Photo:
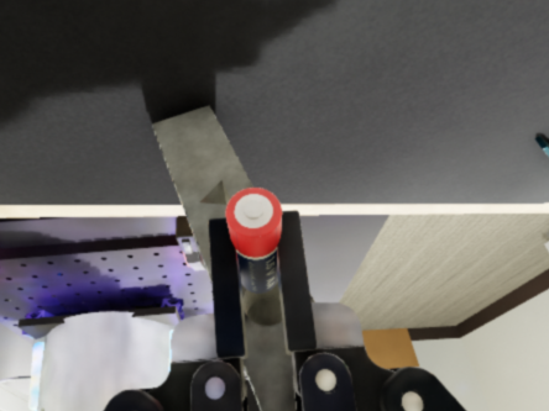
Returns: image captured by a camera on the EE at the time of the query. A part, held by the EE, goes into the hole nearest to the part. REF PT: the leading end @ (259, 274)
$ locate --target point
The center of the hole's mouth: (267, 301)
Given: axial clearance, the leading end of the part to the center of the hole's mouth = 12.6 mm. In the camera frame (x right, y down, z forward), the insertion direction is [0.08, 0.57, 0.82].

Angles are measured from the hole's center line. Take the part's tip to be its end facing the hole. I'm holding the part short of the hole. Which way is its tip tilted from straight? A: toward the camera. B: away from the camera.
B
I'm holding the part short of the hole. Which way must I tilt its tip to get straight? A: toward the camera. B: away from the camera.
A
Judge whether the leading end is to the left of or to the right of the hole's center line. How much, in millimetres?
Left, 2.0 mm
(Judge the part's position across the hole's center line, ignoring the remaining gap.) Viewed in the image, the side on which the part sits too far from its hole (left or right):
Left
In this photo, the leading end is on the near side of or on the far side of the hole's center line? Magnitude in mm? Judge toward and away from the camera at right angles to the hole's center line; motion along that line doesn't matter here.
Far side, 5.3 mm
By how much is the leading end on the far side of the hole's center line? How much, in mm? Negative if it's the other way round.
5.3
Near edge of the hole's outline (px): (269, 325)
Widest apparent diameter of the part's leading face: 39 px
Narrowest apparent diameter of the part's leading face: 38 px
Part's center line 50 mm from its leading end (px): (253, 209)
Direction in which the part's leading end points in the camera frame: [0.06, 0.48, 0.87]
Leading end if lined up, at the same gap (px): (266, 288)
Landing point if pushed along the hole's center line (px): (260, 288)
